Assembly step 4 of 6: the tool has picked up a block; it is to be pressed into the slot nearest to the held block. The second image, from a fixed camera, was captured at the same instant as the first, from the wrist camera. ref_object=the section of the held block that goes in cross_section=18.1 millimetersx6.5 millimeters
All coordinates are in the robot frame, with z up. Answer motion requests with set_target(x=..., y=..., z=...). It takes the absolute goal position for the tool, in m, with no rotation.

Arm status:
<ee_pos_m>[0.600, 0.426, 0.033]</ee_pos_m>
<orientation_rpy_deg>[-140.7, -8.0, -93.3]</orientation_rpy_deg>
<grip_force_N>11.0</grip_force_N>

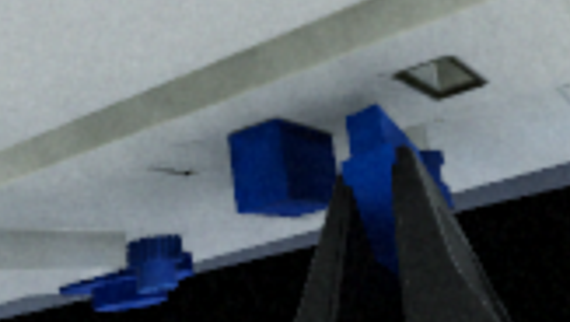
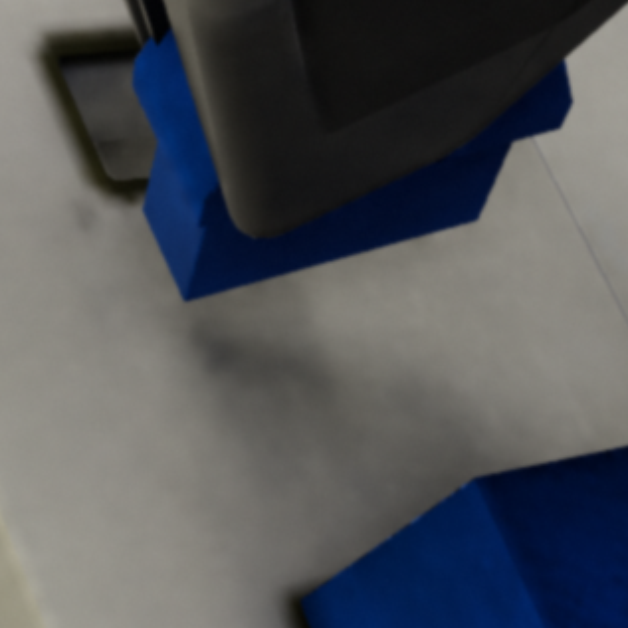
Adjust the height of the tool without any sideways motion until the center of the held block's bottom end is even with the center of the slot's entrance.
set_target(x=0.600, y=0.426, z=0.025)
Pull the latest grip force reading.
11.0 N
